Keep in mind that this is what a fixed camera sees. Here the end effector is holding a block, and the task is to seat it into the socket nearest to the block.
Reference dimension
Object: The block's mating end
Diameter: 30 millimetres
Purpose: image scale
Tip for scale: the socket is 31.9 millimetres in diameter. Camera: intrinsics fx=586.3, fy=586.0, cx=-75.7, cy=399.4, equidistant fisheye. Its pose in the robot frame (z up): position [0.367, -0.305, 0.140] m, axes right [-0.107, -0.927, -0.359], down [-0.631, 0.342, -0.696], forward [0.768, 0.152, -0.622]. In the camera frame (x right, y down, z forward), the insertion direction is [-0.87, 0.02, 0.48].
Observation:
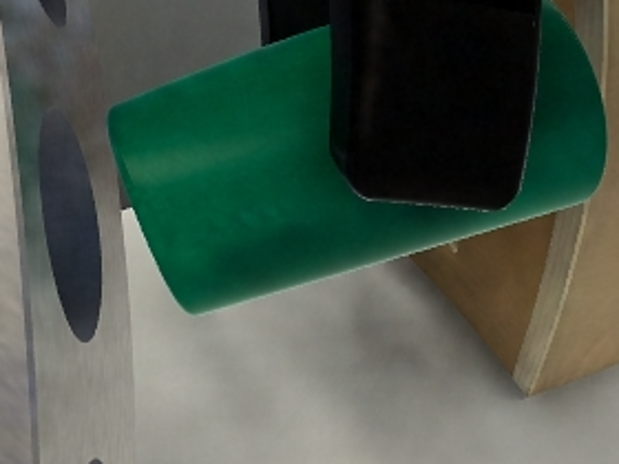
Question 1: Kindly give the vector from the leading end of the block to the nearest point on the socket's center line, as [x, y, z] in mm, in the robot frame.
[-2.0, 1.0, 0.5]
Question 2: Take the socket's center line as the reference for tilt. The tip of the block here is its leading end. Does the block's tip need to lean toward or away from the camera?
It needs to lean toward the camera.
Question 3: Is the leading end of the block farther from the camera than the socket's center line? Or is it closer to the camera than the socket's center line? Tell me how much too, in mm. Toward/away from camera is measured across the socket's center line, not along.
farther, 2.2 mm
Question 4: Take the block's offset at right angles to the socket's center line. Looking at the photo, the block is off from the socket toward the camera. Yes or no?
No
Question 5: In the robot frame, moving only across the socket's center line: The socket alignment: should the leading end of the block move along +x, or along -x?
-x
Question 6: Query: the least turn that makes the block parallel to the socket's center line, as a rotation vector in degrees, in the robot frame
[13, -7, -4]
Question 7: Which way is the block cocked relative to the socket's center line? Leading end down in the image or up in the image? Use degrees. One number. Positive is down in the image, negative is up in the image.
14
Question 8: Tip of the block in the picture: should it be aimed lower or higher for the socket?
higher
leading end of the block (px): [153, 211]
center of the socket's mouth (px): [76, 223]
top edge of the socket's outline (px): [57, 107]
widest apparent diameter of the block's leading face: 225 px
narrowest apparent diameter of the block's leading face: 34 px
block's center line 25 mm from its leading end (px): [326, 150]
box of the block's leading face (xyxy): [102, 108, 192, 318]
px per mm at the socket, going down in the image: 7.5
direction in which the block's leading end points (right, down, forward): [-0.78, 0.24, 0.59]
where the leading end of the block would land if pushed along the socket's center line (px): [79, 219]
